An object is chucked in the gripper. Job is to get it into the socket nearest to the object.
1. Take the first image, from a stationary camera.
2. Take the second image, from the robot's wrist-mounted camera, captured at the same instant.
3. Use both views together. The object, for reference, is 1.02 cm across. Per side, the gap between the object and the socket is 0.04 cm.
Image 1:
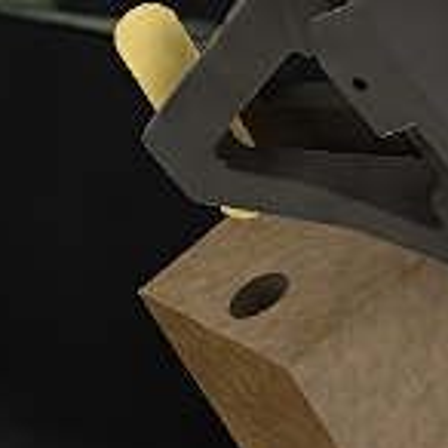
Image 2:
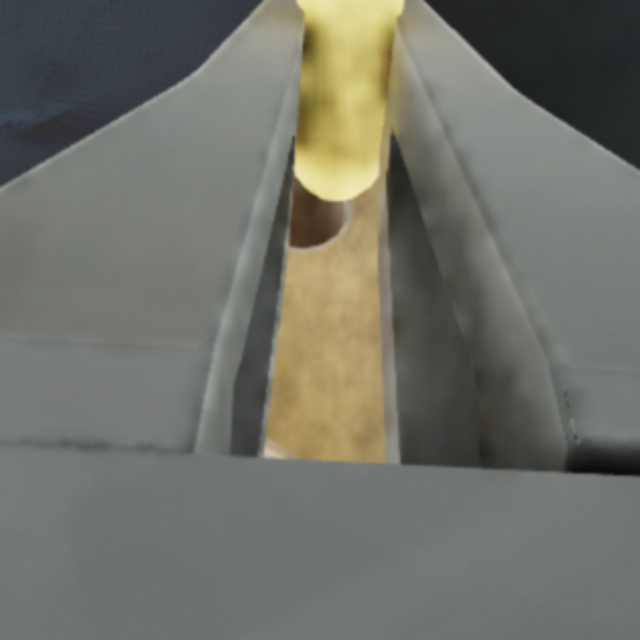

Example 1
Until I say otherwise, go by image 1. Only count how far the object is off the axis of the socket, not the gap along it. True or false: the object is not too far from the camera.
True
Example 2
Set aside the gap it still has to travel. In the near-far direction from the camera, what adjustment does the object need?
Move it farther from the camera.
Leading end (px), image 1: [257, 207]
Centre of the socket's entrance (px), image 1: [258, 295]
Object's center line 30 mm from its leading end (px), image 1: [164, 61]
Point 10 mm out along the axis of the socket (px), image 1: [228, 248]
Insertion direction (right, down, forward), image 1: [0.48, 0.73, 0.50]
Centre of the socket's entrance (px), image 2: [301, 205]
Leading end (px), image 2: [335, 176]
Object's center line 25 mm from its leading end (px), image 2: [349, 9]
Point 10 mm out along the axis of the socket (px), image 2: [304, 150]
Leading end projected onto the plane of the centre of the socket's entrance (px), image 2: [329, 259]
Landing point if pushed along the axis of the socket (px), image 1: [301, 276]
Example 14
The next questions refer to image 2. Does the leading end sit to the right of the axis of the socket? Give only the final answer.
Yes
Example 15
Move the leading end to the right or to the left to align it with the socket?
Left
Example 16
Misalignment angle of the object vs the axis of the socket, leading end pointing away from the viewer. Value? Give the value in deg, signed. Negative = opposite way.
0
